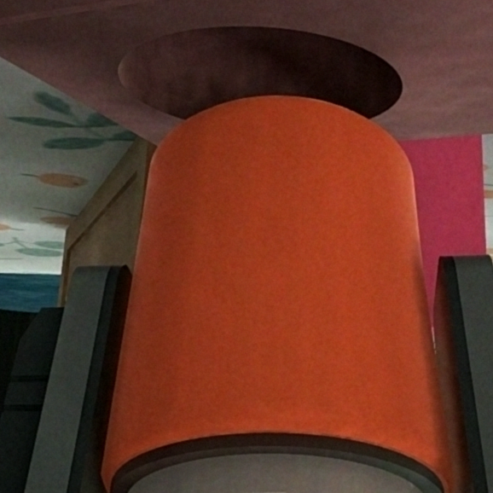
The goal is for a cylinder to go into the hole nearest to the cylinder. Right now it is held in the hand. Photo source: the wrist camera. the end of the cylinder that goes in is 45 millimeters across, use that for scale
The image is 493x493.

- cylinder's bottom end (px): (281, 184)
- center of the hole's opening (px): (261, 88)
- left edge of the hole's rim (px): (117, 81)
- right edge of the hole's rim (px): (405, 94)
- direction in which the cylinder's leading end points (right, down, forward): [0.02, -0.78, 0.63]
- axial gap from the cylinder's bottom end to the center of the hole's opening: 13.1 mm
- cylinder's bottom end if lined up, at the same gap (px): (257, 167)
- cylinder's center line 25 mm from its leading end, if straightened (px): (275, 336)
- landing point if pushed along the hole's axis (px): (285, 110)
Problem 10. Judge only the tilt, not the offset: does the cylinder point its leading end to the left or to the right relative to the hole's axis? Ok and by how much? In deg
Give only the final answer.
0.4° left
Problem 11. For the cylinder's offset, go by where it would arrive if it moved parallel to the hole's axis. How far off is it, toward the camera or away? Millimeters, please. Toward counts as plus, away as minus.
-10.1 mm
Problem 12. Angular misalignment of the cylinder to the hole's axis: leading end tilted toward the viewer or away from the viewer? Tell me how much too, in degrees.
23.4° away
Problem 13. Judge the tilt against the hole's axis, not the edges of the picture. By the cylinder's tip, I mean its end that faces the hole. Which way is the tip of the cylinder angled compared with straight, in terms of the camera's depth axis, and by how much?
Away from the camera, 23.4°
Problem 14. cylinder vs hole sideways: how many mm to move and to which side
4.0 mm, left
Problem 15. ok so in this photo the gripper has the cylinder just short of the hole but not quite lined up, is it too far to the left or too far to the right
too far to the right
